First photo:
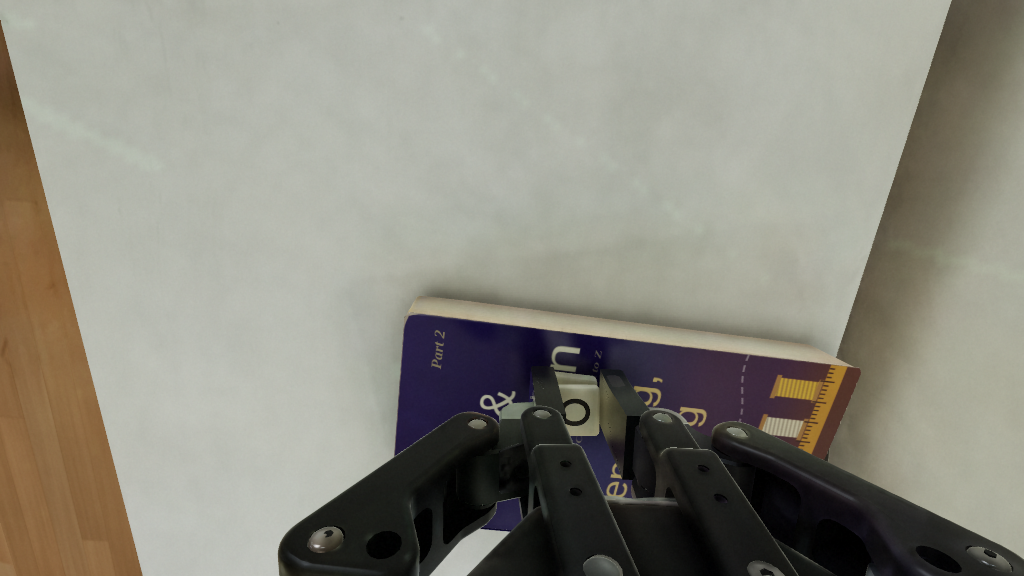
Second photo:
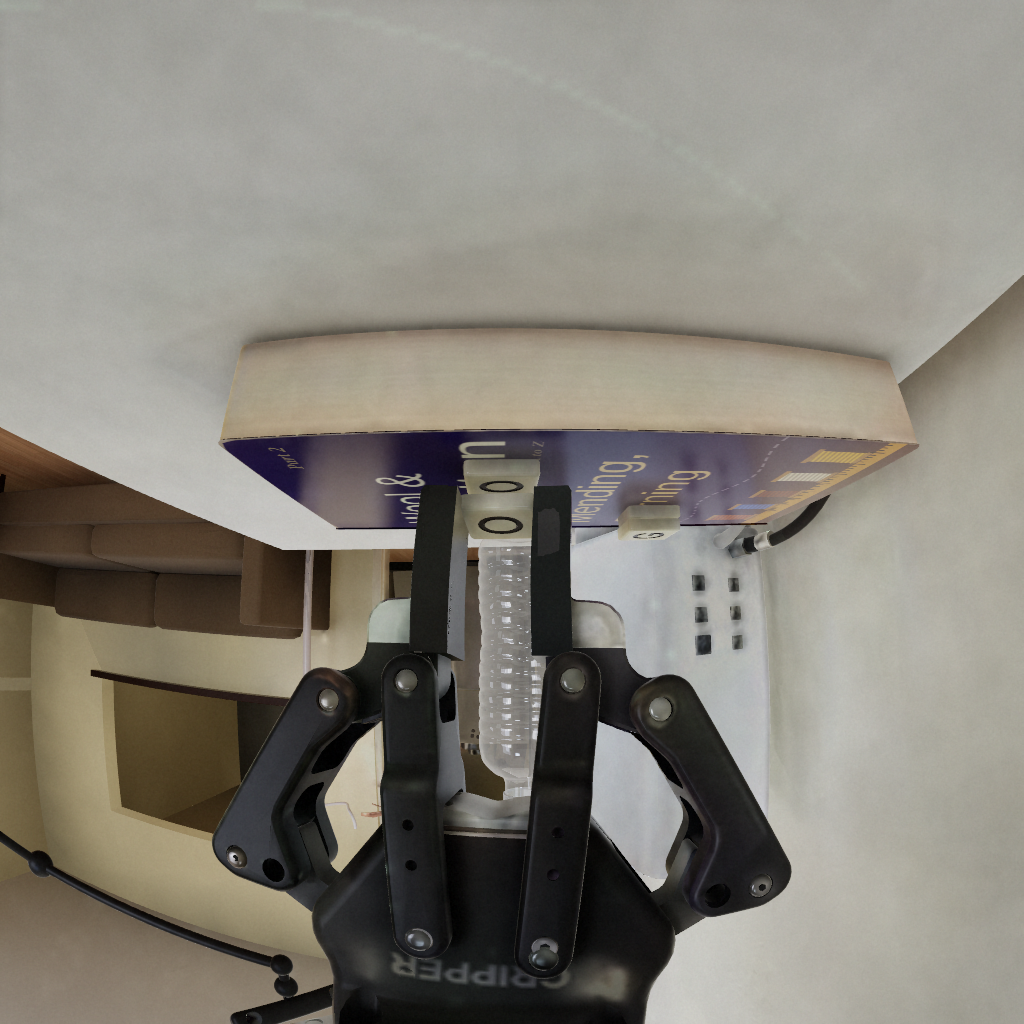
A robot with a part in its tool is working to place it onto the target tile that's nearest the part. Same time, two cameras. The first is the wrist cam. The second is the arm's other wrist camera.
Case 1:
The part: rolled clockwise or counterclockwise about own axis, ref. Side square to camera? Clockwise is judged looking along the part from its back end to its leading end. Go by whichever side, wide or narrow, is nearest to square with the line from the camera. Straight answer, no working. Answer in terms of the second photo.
Counterclockwise
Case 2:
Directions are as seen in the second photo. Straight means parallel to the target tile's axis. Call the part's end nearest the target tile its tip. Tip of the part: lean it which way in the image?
Left
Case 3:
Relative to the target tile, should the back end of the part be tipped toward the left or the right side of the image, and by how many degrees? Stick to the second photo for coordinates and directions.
Toward the right side, 2.8 degrees
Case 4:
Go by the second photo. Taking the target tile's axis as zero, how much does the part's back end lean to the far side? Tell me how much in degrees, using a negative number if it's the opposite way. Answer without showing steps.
-12.4
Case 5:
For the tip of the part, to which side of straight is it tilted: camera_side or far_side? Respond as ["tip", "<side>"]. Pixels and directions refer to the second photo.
["tip", "far_side"]
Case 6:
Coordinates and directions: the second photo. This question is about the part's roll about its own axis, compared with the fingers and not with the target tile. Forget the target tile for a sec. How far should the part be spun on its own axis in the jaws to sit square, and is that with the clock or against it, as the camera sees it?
2.1 degrees with the clock
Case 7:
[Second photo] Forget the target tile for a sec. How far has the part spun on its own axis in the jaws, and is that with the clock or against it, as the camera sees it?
2.1 degrees against the clock
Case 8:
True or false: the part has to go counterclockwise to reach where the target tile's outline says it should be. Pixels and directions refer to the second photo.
False.
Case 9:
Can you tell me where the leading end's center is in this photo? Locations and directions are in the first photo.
(573, 408)
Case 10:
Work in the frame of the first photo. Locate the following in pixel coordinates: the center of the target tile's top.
(570, 399)
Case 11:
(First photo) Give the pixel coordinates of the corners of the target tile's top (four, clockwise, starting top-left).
(551, 375), (599, 381), (589, 422), (543, 417)
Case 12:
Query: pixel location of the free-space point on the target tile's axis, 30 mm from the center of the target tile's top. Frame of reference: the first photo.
(585, 448)
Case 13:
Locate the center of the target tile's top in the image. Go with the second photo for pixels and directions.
(501, 486)
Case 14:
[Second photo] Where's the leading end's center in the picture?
(501, 510)
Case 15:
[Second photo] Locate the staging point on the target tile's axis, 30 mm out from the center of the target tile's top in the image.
(503, 600)
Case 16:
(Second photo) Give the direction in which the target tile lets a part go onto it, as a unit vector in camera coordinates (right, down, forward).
[-0.02, -0.97, 0.24]
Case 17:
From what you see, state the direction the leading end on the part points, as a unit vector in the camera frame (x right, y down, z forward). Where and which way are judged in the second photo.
[0.03, -0.90, 0.44]
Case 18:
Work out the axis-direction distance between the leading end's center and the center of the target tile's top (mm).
6.5 mm
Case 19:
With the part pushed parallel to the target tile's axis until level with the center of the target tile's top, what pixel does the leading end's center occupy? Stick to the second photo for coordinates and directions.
(501, 486)
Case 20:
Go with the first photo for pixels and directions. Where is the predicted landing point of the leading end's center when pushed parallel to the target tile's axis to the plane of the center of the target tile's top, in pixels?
(570, 399)
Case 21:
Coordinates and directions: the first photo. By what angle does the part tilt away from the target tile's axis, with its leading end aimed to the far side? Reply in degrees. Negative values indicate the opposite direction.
+12.4
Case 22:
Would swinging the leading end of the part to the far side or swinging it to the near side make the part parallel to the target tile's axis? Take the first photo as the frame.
Near side
